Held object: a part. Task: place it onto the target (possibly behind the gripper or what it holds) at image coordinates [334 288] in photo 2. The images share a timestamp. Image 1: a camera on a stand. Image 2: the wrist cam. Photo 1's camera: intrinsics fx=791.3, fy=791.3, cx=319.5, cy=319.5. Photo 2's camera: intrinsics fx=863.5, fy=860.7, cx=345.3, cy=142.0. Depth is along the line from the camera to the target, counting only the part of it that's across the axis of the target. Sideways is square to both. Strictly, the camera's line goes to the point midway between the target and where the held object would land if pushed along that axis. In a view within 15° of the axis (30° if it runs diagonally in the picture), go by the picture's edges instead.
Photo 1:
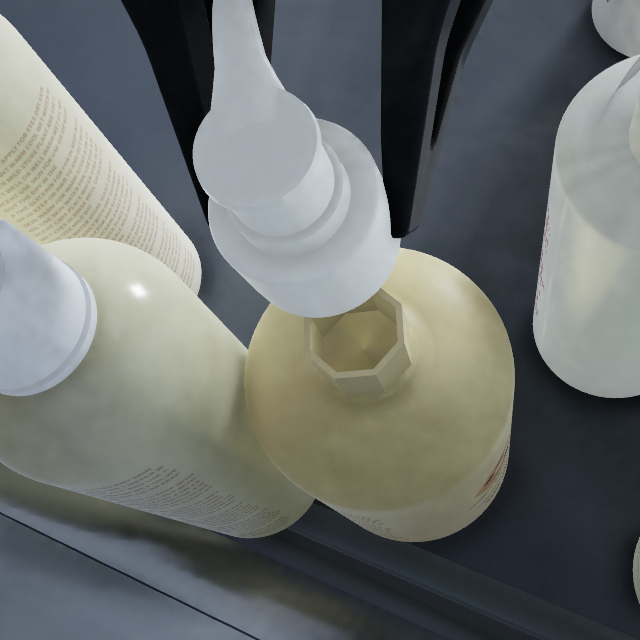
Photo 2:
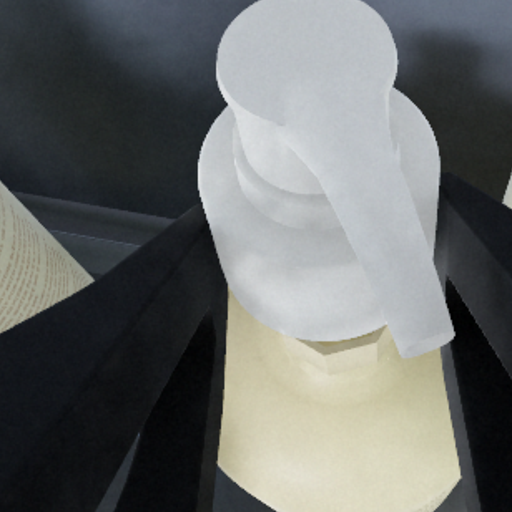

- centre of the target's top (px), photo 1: (353, 328)
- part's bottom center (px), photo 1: (320, 239)
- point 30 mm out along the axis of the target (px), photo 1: (327, 276)
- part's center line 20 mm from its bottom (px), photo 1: (291, 199)
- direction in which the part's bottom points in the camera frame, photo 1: [0.23, 0.22, 0.95]
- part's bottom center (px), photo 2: (327, 239)
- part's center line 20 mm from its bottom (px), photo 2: (318, 160)
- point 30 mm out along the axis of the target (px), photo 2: (324, 225)
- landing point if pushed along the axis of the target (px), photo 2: (339, 313)
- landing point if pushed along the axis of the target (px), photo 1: (353, 308)
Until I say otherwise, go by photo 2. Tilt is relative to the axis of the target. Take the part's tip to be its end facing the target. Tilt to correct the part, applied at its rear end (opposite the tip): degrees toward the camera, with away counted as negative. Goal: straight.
7°
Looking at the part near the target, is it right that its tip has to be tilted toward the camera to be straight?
No
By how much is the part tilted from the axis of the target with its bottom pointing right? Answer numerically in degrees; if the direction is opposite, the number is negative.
-1
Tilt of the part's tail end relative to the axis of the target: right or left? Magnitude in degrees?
1° right
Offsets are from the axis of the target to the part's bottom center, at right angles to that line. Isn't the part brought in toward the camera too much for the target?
Yes
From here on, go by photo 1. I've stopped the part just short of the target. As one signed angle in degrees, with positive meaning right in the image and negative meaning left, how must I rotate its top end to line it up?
4°
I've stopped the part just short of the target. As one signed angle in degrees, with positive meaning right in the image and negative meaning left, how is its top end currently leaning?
-4°
